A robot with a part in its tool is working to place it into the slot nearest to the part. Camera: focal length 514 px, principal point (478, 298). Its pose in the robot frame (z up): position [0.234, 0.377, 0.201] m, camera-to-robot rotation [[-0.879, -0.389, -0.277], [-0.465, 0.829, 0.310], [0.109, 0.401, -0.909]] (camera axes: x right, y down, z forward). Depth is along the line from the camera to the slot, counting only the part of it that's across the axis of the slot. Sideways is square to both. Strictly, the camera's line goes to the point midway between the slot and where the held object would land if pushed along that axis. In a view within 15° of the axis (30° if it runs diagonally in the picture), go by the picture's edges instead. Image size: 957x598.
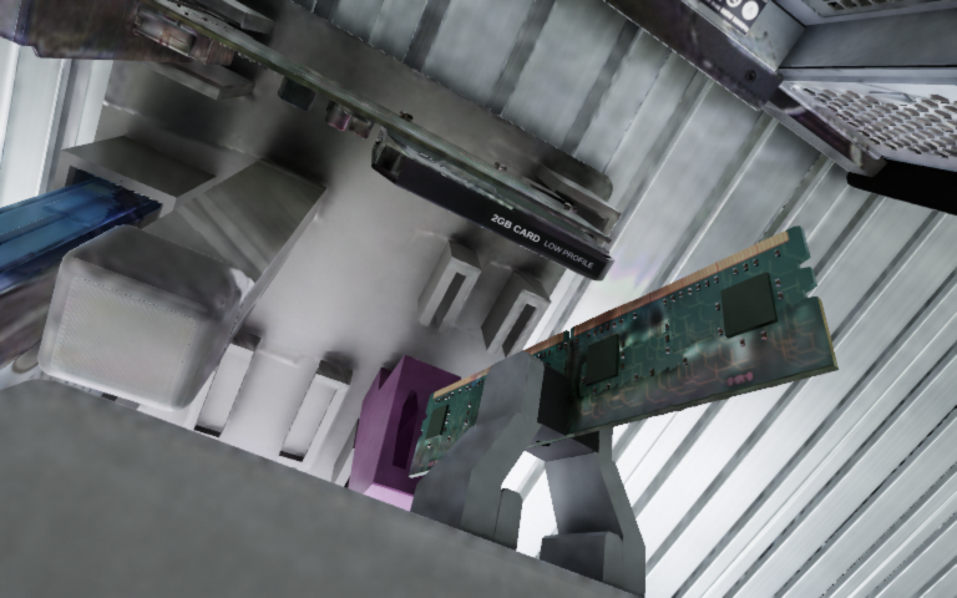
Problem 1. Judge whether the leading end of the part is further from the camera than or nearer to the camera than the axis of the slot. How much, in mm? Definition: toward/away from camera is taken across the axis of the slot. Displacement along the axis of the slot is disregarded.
Nearer, 10 mm

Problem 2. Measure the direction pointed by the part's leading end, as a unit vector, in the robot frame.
[0.18, 0.81, -0.56]

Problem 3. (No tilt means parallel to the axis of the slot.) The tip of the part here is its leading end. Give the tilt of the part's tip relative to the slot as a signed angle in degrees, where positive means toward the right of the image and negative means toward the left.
-14°

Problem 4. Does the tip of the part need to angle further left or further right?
Further right

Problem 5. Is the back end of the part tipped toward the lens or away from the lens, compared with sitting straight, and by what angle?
Toward the lens, 6°

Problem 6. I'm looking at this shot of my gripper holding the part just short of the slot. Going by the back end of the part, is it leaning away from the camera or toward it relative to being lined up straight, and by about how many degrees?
Toward the camera, 6°

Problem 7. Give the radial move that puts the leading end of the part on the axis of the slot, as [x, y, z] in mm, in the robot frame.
[0.8, -4.5, -10.4]

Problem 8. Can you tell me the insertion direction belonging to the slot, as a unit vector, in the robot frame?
[0.00, 0.92, -0.40]
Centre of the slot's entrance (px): (406, 426)
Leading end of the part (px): (421, 434)
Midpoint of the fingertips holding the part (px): (551, 376)
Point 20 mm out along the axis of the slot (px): (427, 402)

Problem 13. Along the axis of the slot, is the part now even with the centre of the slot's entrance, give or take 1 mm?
No
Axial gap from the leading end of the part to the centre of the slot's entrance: 17 mm
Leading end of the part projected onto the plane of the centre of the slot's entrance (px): (403, 453)
